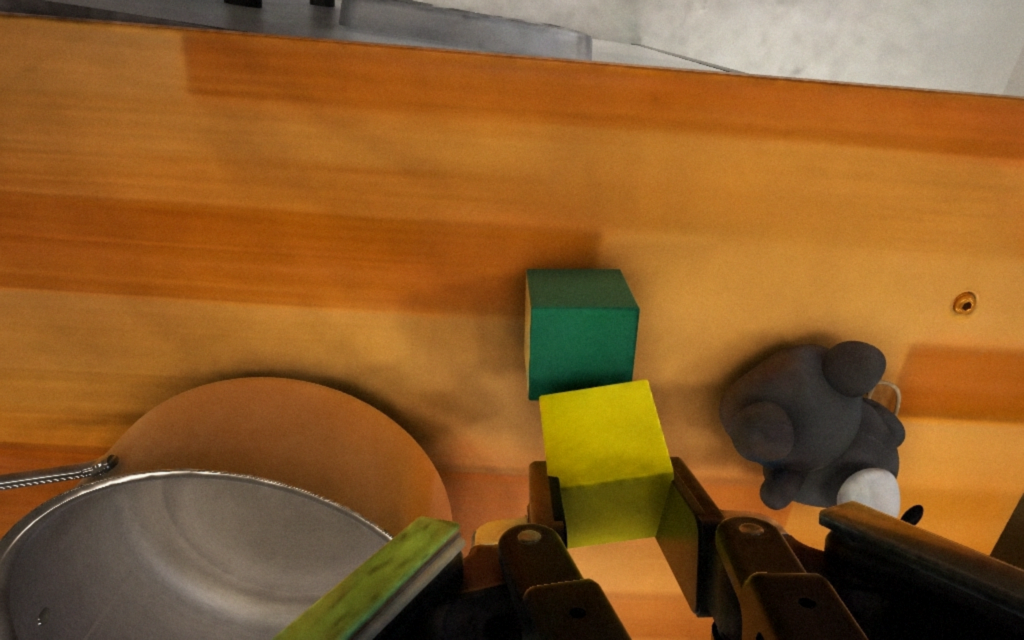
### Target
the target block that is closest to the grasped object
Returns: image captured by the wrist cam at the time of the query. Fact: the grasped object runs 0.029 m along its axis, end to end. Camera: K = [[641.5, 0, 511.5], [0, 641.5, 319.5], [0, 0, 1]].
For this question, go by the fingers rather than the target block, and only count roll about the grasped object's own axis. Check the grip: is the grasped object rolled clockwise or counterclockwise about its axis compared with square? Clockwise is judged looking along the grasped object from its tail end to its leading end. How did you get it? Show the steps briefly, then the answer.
Across its leading end, its midline runs from (545, 427) to (649, 412)
Square in the fingers, that would run from (545, 422) to (648, 418)
So it's rolled about 10° counterclockwise
=> Counterclockwise
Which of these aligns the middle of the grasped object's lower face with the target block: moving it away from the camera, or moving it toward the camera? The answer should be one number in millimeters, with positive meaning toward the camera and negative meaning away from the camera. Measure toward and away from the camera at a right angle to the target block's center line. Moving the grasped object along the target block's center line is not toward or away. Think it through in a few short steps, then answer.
Leading end at (597, 420), target block at (582, 356)
Gap along the axis ≈ 5.8 mm
Pushed straight on, it lands at (594, 408)
Its miss has a component of 53.2 px away from the camera
Scale that way ≈ 3.03 px/mm
Offset = 53.2 / 3.03 = 17.6 mm
=> 17.6
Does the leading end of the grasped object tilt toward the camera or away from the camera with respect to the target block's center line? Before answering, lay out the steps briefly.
If it were straight, the grasped object would be seen about 36° from end-on
It's seen about 52° from end-on
Its tail end leans 52 - 36 = 16° away from the camera, so its leading end points toward the camera
=> Toward
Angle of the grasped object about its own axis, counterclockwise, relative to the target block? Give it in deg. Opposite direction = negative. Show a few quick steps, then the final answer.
Across its leading end, its midline runs from (545, 427) to (649, 412)
Matched to the target block, that would run from (545, 421) to (648, 418)
So it's rolled about 11° counterclockwise
=> 11
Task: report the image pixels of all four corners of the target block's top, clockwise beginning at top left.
(530, 307), (641, 307), (630, 401), (527, 402)
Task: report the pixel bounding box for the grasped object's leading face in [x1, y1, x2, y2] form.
[538, 377, 650, 457]
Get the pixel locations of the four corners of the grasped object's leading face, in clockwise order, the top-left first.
(538, 394), (647, 377), (650, 443), (552, 457)
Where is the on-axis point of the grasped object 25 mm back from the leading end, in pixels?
(612, 498)
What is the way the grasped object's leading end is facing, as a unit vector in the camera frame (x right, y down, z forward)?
[-0.05, -0.67, 0.74]
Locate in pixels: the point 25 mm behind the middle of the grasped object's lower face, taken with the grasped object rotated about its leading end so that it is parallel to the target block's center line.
(612, 479)
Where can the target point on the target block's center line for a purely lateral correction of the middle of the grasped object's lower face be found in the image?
(585, 367)
